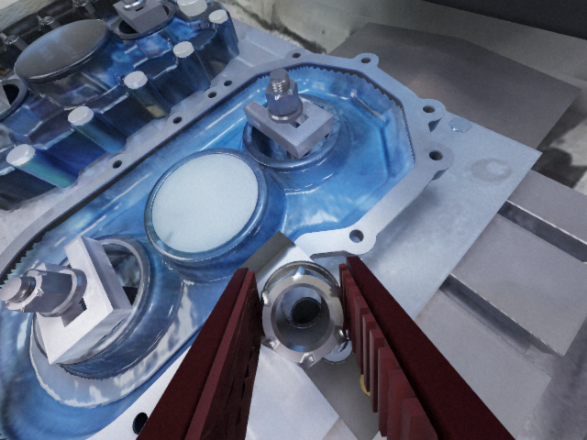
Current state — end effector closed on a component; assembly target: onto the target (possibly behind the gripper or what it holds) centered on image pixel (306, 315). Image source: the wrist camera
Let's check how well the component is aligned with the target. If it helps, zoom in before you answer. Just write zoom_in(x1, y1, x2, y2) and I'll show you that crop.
zoom_in(240, 210, 380, 350)
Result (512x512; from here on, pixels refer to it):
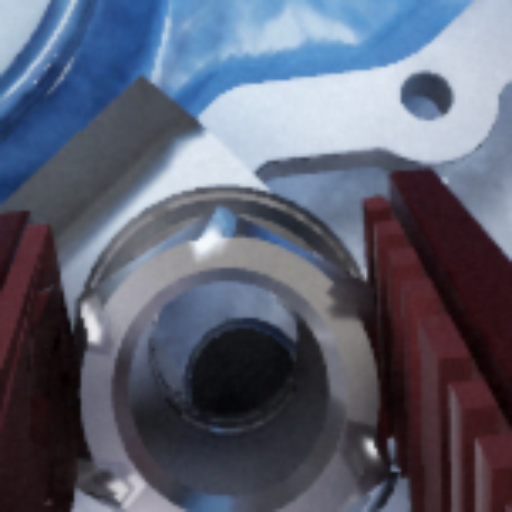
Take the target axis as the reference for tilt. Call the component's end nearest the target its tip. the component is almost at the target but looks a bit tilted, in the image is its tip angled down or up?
its tip is angled up.
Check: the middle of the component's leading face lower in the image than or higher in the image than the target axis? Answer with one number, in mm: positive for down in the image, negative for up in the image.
-5
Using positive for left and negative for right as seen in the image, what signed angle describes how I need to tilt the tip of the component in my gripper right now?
-6°
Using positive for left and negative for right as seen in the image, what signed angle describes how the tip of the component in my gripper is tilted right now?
6°
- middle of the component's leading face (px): (225, 337)
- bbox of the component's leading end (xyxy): [77, 186, 377, 503]
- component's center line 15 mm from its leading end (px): (227, 363)
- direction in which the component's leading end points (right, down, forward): [0.03, 0.23, 0.97]
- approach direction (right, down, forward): [0.13, 0.39, 0.91]
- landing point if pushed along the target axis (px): (231, 338)
